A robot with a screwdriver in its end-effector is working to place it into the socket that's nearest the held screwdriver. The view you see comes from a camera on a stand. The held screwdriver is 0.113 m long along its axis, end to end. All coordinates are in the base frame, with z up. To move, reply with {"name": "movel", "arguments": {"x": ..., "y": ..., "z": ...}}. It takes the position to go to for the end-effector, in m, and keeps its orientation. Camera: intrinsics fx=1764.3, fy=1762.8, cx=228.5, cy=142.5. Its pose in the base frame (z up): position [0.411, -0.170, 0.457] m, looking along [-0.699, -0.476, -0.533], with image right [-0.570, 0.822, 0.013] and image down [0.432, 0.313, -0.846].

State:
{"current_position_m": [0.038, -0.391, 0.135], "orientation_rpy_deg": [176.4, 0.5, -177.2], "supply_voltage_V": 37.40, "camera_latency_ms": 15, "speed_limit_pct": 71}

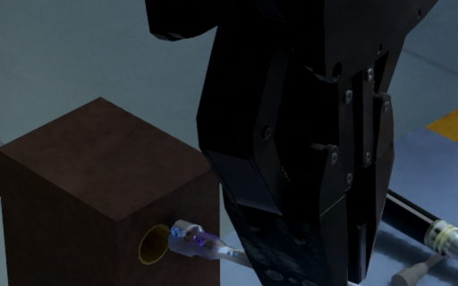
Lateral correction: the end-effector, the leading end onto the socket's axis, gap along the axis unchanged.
{"name": "movel", "arguments": {"x": 0.044, "y": -0.392, "z": 0.132}}
